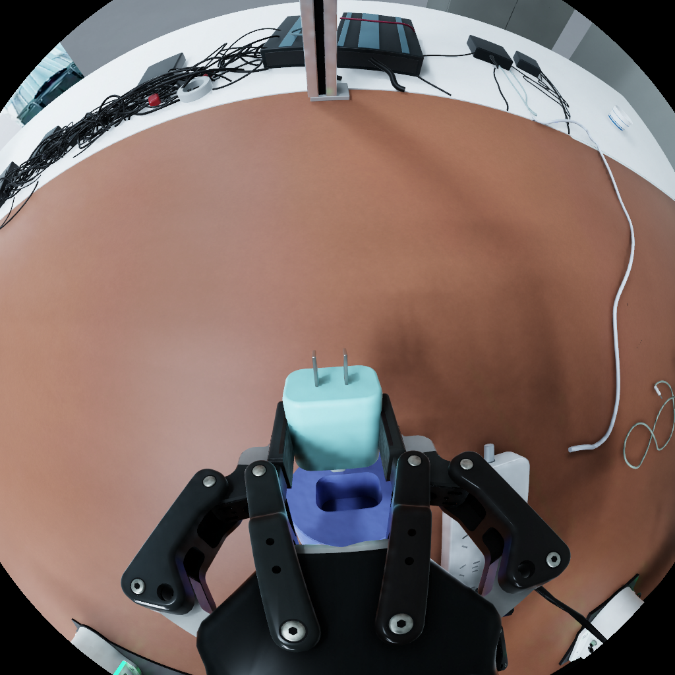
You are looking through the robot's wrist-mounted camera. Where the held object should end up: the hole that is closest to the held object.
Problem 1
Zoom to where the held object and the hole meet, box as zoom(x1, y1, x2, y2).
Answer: zoom(150, 290, 470, 610)
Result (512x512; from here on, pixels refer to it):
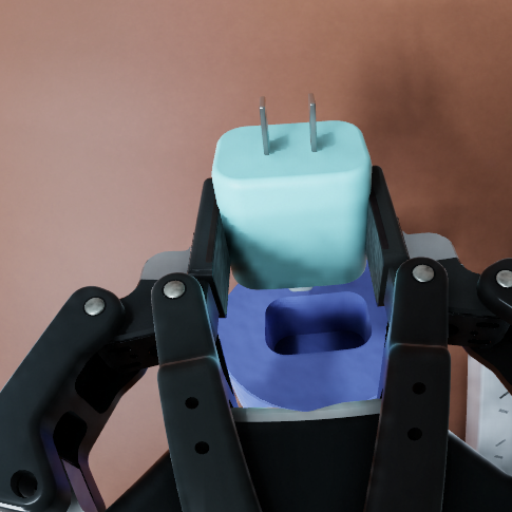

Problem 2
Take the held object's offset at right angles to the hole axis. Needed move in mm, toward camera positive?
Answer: -9.2 mm

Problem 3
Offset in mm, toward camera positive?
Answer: 9.2 mm

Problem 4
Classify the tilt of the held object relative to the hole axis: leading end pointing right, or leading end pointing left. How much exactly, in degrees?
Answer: 1° left
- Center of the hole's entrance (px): (317, 322)
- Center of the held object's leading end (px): (300, 287)
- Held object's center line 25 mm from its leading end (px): (297, 238)
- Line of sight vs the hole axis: 34°
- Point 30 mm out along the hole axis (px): (313, 279)
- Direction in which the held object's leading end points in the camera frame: [0.05, 0.91, 0.41]
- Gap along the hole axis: 37.6 mm
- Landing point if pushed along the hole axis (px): (307, 340)
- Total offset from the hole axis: 10.4 mm
